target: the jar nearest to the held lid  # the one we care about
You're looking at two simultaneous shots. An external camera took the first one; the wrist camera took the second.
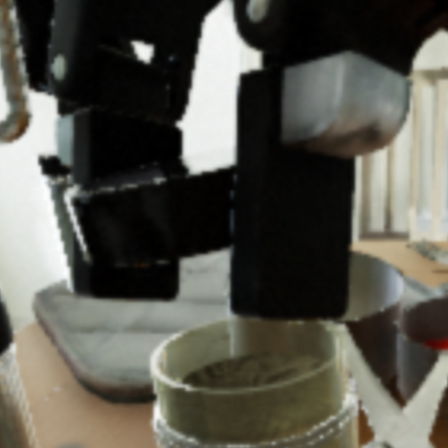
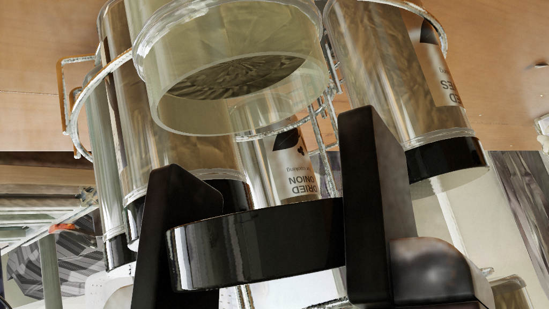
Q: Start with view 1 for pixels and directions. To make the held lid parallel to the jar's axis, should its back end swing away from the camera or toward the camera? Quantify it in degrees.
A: Toward, 3°
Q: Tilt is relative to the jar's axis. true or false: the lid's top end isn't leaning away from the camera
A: false
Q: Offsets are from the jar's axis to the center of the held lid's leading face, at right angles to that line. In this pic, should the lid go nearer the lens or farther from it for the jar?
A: Farther
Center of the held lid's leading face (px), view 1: [206, 229]
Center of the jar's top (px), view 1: [248, 348]
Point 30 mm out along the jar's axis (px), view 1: [230, 203]
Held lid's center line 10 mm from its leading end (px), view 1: [192, 176]
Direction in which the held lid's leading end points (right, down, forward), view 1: [0.19, 0.90, 0.39]
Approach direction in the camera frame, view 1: [0.07, 0.90, 0.43]
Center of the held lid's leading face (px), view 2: [269, 215]
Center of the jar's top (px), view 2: [242, 100]
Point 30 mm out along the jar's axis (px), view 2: [274, 231]
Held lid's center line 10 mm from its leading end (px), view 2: [277, 262]
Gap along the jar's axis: 26 mm
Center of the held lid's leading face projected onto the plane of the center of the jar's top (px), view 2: [243, 109]
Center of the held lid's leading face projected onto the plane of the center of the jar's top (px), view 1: [224, 353]
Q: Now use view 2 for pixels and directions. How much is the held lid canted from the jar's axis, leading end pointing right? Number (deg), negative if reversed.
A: 4
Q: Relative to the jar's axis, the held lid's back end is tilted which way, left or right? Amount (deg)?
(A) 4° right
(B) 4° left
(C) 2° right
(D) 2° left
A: B
